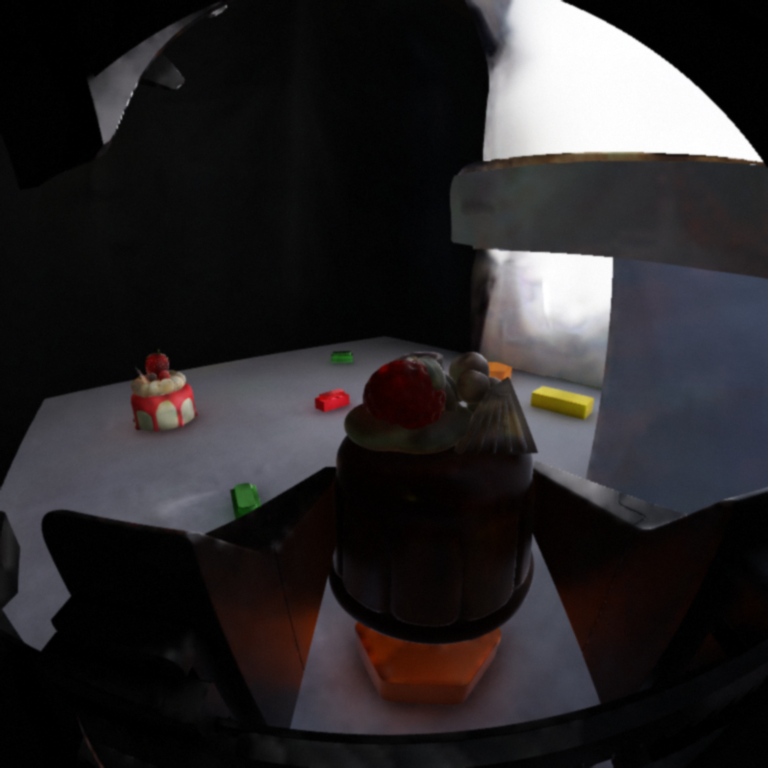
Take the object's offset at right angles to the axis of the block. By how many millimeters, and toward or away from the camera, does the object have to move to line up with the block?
3.5 mm toward the camera.

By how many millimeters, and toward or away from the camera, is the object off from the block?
3.5 mm away from the camera.

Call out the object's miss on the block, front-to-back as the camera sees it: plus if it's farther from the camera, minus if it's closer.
+3.5 mm
